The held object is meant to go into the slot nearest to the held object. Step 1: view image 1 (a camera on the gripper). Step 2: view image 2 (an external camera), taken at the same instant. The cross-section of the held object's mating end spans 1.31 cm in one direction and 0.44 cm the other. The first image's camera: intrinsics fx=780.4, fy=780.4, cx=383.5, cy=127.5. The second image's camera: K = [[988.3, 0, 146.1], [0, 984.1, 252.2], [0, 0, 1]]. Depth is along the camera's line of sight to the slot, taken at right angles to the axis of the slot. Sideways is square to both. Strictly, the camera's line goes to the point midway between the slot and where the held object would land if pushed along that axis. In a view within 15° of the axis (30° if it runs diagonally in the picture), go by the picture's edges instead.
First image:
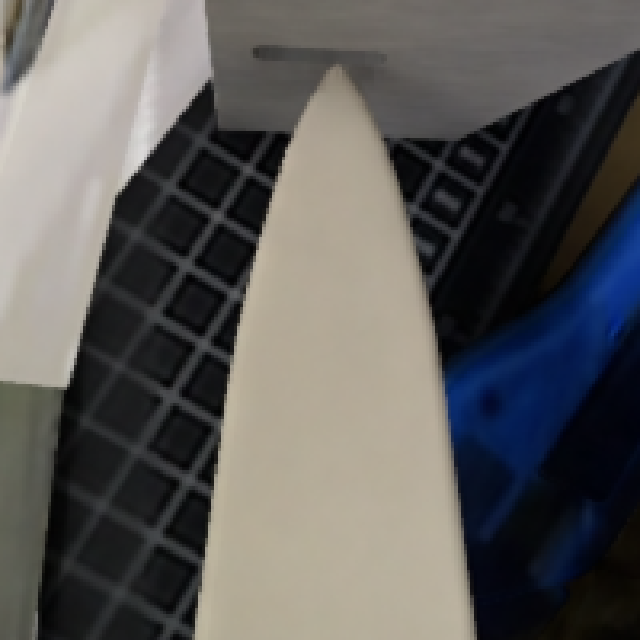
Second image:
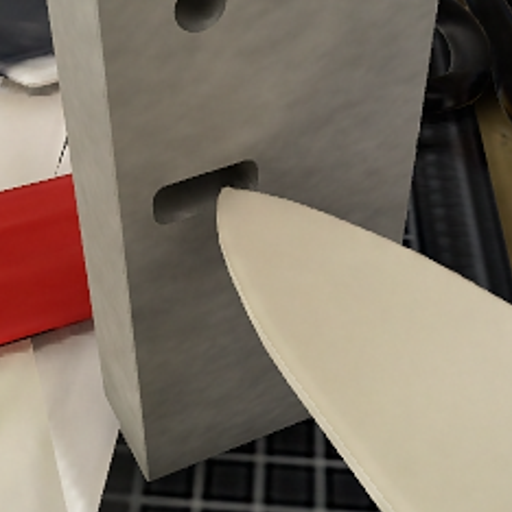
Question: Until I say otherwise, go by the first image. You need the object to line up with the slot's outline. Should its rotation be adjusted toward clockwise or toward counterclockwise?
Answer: It should be adjusted toward clockwise.
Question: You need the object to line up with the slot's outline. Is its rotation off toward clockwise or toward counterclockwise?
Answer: It's off toward counterclockwise.
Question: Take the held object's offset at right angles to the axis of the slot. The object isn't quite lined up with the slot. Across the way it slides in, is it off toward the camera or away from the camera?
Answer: away
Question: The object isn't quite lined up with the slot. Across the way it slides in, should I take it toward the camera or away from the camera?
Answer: toward
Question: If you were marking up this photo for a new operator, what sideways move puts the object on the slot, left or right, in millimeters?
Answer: Left, 2 mm
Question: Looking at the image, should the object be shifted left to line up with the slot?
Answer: Yes
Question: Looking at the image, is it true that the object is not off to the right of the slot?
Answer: No
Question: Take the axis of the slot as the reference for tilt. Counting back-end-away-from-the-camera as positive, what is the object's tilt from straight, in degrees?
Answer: -13.4 degrees
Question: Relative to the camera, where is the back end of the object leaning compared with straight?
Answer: Toward the camera
